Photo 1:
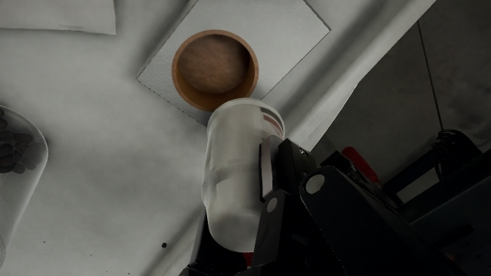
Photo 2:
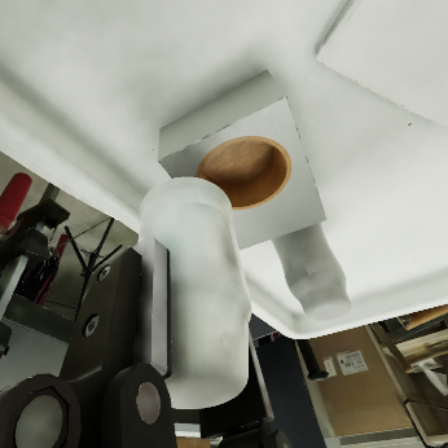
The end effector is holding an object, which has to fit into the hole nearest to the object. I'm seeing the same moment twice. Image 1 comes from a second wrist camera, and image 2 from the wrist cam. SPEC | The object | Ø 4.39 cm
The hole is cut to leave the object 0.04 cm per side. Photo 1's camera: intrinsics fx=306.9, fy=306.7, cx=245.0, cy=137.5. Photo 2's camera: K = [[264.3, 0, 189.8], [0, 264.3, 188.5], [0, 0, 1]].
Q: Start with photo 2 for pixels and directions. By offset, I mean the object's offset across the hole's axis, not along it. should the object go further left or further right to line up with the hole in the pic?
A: further right
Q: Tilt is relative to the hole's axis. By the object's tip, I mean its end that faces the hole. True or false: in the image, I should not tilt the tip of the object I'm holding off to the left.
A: True
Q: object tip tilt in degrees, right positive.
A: -1.7
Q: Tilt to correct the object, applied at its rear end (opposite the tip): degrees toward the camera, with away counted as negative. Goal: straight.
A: -7.2°
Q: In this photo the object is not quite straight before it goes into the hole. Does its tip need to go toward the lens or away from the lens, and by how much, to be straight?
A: Toward the lens, 7.2°
